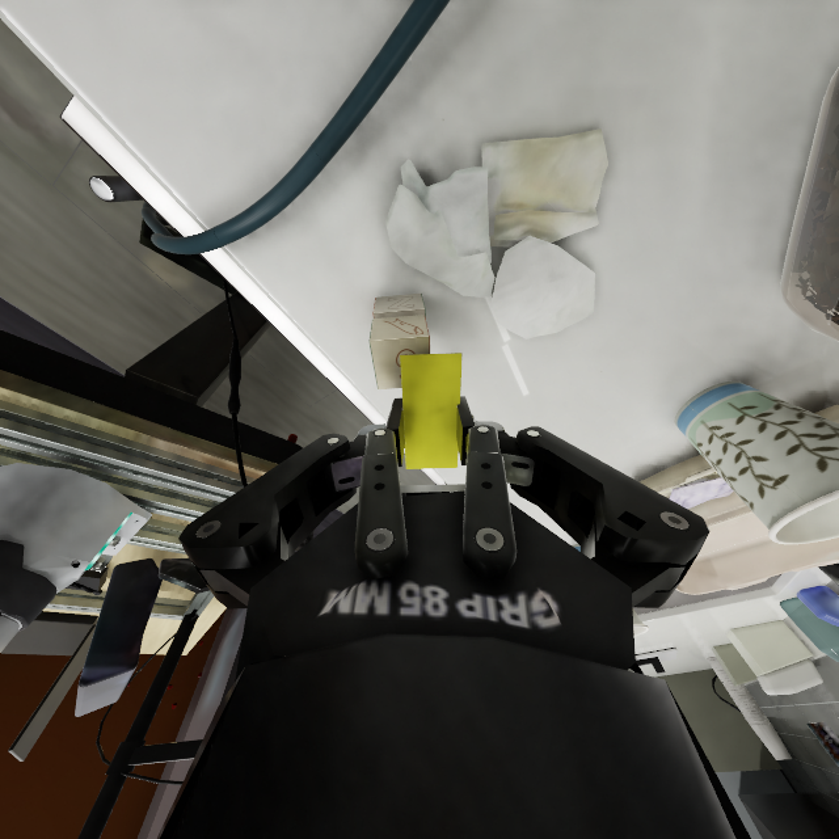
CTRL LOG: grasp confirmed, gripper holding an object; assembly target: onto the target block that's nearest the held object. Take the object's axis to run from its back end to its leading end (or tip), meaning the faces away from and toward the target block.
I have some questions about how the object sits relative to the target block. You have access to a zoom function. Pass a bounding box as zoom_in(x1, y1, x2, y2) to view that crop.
zoom_in(290, 270, 500, 480)
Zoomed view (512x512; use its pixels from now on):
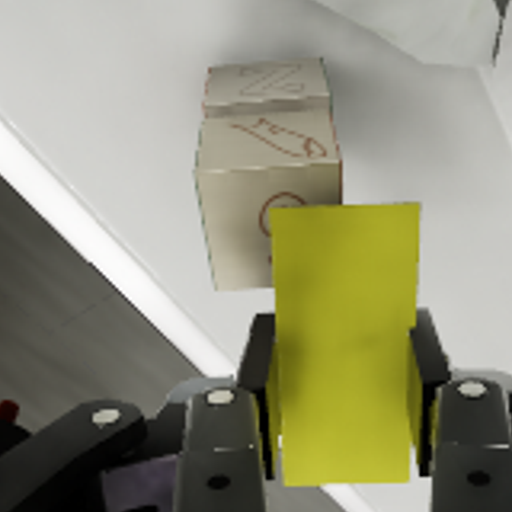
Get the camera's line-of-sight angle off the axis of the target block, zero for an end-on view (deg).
30°
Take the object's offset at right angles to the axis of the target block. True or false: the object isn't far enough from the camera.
False
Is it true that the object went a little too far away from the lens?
Yes
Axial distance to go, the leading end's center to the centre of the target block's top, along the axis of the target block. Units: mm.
7 mm
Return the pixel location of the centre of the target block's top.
[274, 231]
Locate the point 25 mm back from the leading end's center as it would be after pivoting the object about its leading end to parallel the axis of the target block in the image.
[356, 391]
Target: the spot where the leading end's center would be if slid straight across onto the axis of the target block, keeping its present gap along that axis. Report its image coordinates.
[275, 248]
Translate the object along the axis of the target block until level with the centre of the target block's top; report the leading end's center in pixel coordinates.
[341, 299]
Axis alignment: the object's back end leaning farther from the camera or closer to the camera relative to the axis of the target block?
farther
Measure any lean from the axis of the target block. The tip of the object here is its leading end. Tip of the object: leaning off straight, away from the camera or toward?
Toward
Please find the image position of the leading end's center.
[344, 317]
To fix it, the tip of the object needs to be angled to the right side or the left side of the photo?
It needs to be angled to the left side.
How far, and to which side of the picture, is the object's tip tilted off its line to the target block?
4° to the right
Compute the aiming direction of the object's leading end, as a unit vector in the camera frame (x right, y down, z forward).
[-0.01, -0.74, 0.68]
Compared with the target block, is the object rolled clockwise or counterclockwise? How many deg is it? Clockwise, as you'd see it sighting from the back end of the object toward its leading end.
clockwise, 1°
